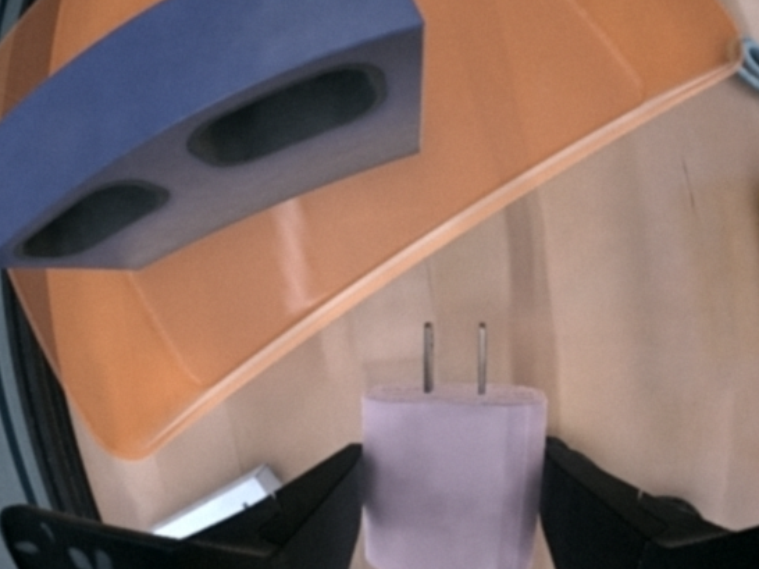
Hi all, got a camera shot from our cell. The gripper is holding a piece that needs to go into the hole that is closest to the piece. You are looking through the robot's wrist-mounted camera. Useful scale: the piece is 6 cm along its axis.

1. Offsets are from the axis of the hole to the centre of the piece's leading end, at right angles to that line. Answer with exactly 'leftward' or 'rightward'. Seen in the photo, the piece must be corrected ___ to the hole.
leftward

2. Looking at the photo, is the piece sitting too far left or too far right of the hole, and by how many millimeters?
Too far right, 22 mm

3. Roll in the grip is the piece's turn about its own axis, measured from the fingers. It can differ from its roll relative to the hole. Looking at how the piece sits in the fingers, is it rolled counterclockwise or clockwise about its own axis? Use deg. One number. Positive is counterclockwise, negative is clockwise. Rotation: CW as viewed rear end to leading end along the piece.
+10

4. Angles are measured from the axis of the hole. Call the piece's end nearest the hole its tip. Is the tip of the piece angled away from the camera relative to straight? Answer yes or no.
yes

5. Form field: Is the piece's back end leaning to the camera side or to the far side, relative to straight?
The back end leans 3° to the camera side.

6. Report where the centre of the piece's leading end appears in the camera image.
(455, 321)

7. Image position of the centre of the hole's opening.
(289, 119)

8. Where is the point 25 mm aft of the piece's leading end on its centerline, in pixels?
(454, 426)

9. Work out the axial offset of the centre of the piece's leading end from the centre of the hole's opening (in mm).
61 mm

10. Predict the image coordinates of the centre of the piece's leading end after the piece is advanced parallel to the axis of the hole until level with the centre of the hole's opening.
(372, 89)
